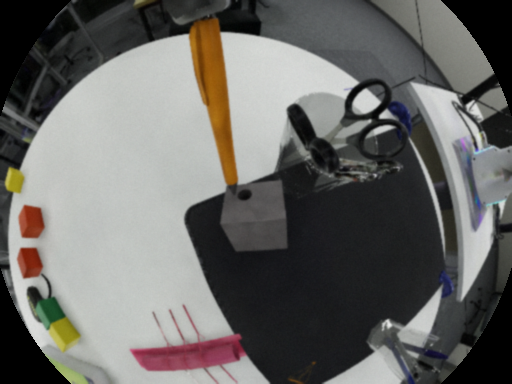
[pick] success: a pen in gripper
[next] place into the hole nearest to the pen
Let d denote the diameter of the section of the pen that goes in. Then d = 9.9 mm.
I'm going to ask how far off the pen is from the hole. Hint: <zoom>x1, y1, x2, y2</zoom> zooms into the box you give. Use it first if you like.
<zoom>170, 130, 270, 230</zoom>
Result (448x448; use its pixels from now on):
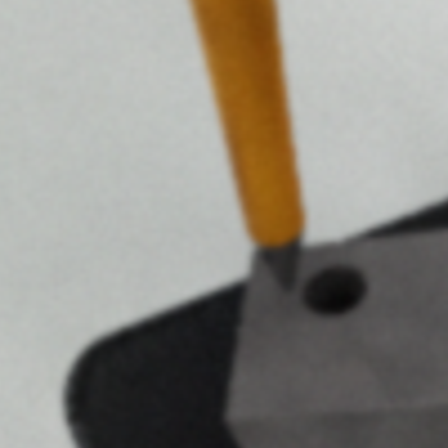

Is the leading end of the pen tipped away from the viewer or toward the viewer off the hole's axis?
Away

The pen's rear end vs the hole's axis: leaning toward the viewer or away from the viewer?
Toward

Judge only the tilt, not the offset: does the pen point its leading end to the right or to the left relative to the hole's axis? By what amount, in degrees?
Left, 5°

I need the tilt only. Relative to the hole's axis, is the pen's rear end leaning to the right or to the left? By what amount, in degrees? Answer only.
Right, 5°

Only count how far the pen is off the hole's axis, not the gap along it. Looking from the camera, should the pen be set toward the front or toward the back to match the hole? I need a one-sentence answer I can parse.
It should be set toward the front.

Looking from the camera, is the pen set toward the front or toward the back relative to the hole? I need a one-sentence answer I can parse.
It is set toward the back.

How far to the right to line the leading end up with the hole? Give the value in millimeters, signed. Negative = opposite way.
7.7

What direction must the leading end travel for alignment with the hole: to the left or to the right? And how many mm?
Right, 7.7 mm

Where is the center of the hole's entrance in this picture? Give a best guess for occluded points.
x=334, y=290

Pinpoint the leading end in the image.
x=288, y=286

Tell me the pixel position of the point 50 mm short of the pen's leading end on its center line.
x=245, y=73

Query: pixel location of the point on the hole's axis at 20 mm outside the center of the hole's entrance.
x=309, y=206

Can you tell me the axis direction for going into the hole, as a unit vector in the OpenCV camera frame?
[0.16, 0.68, 0.71]

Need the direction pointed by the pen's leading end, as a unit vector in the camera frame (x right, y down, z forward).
[0.02, 0.58, 0.82]

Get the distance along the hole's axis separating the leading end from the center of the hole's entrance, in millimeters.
0.4 mm

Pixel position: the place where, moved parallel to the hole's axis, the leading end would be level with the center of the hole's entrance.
x=288, y=287

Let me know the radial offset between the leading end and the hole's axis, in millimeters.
8.8 mm

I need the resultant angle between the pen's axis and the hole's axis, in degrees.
11°
